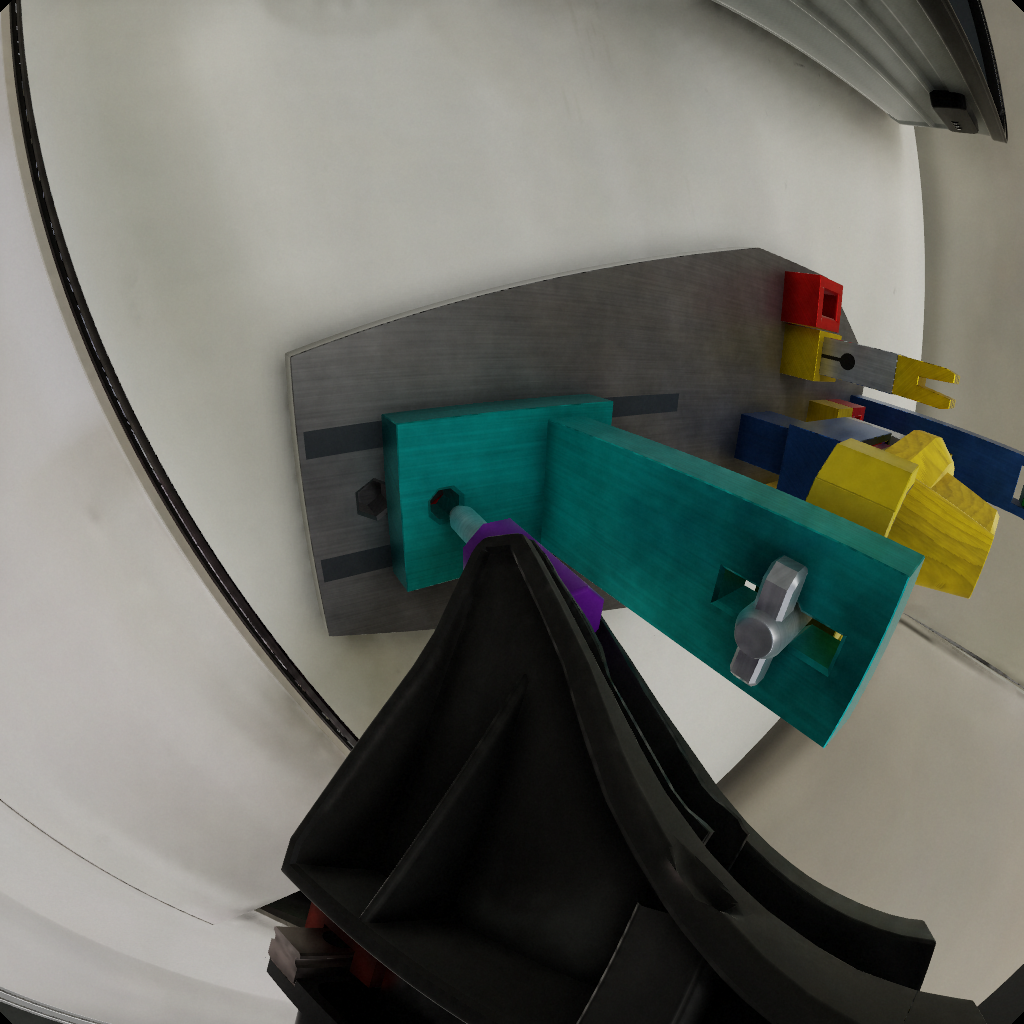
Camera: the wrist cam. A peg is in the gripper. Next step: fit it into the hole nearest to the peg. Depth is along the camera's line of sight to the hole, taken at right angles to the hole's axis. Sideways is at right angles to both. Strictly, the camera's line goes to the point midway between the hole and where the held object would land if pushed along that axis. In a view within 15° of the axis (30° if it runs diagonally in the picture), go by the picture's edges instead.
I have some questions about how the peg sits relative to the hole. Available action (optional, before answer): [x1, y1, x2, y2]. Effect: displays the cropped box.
[390, 450, 500, 560]
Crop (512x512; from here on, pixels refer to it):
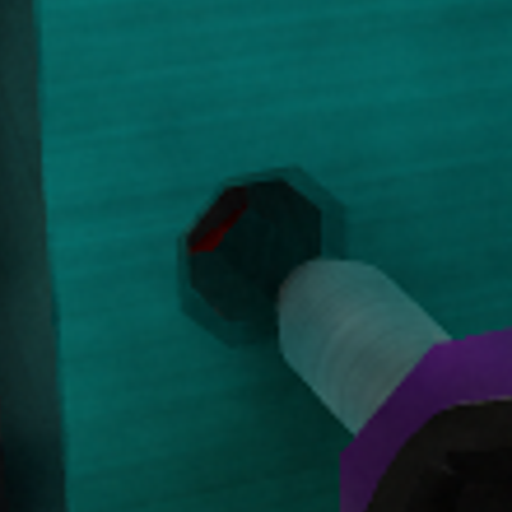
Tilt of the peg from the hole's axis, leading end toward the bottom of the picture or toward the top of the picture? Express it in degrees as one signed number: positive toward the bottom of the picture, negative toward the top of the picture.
-3
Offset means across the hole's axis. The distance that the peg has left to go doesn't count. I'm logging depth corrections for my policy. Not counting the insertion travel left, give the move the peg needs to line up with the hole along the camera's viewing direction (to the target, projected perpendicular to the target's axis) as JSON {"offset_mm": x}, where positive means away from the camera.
{"offset_mm": -3}
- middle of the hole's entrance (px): (263, 256)
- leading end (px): (313, 295)
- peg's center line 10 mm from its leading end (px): (381, 365)
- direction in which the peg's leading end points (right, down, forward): [-0.49, -0.41, 0.77]
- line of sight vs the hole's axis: 33°
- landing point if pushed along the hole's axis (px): (298, 282)
